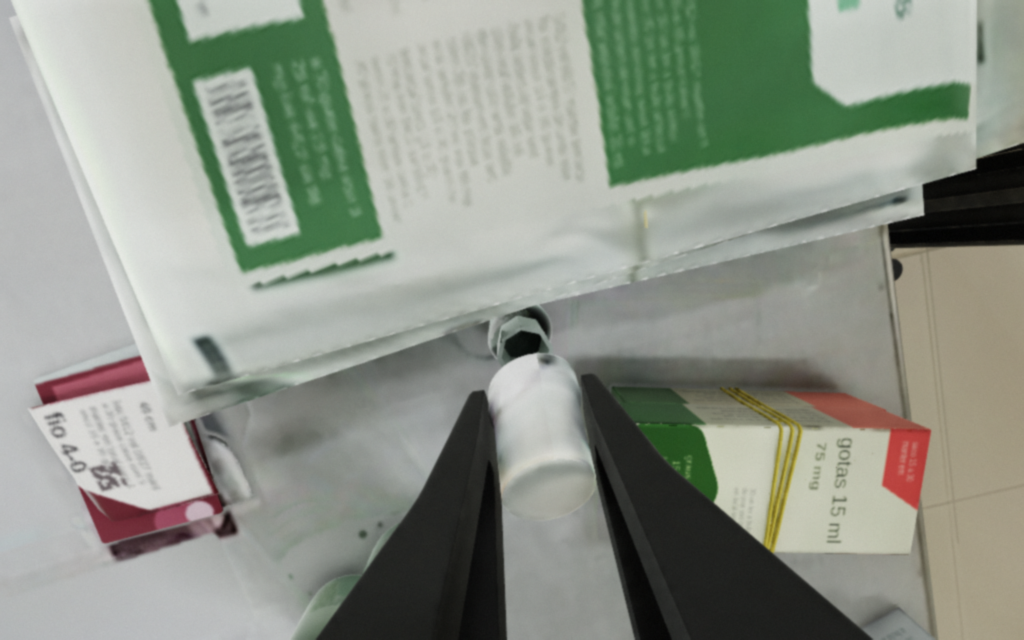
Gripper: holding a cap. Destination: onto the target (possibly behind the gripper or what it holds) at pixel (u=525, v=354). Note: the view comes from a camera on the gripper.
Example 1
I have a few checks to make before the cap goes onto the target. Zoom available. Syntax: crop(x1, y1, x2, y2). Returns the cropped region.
crop(400, 330, 640, 570)
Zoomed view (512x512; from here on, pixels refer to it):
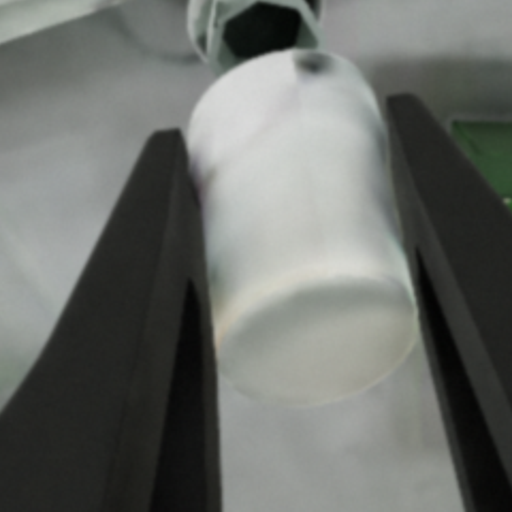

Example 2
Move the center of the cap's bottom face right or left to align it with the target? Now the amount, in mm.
Left, 0.2 mm

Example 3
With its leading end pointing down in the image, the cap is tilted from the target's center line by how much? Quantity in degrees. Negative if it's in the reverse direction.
-24

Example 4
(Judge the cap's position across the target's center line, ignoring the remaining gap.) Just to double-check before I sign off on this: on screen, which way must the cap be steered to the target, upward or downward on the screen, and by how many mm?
Upward, 2.0 mm

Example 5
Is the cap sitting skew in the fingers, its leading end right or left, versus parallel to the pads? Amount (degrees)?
Left, 2°

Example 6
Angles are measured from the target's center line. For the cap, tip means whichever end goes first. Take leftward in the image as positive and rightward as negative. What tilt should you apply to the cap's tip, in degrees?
-3°

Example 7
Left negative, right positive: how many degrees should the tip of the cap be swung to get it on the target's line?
3°
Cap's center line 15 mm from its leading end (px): (297, 221)
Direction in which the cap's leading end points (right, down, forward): [-0.07, -0.53, 0.84]
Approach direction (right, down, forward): [-0.02, -0.14, 0.99]

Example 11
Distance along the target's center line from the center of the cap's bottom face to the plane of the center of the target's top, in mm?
Unclear from nearly end-on: probably 26 to 40 mm. A look from the side would settle it.
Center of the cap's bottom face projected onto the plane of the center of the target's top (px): (268, 65)
